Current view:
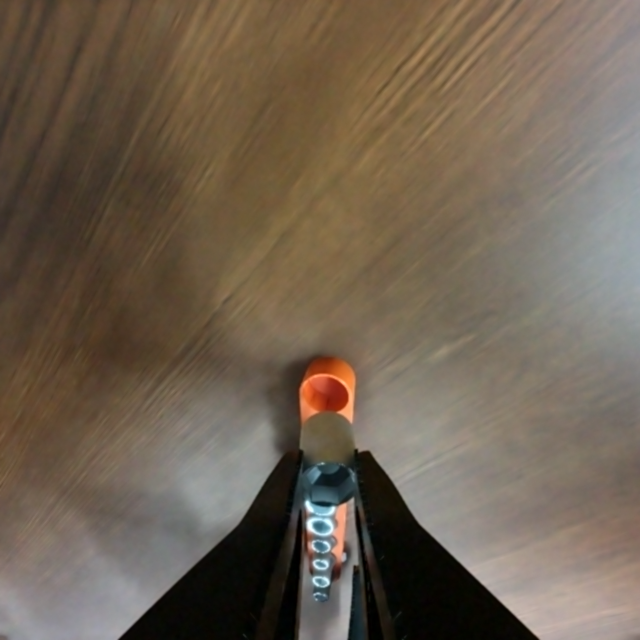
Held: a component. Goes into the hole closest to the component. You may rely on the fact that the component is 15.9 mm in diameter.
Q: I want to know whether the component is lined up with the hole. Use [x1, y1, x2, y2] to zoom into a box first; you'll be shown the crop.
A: [230, 350, 420, 540]
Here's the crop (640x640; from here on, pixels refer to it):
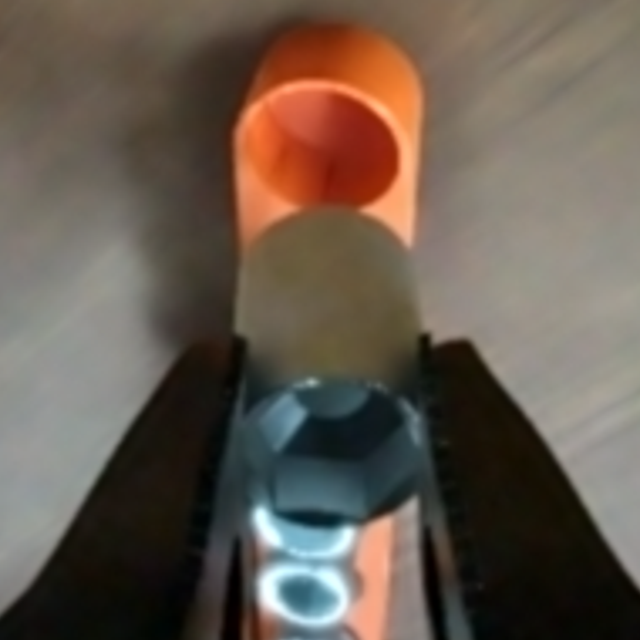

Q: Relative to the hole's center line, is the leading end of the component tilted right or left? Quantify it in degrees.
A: 9° left

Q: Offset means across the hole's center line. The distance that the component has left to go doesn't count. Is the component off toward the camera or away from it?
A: toward

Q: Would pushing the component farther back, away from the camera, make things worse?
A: No

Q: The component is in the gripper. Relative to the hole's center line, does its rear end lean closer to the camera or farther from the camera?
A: closer

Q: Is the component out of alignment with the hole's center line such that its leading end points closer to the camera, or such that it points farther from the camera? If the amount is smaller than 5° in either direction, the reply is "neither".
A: farther
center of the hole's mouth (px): [322, 152]
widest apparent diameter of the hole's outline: 156 px
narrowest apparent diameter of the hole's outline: 121 px
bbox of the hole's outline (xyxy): [246, 88, 399, 213]
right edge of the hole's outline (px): [398, 171]
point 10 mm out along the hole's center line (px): [305, 217]
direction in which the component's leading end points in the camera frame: [0.00, -0.37, 0.93]
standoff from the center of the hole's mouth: 17.7 mm
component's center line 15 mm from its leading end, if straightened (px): [297, 411]
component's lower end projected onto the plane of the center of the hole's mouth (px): [355, 151]
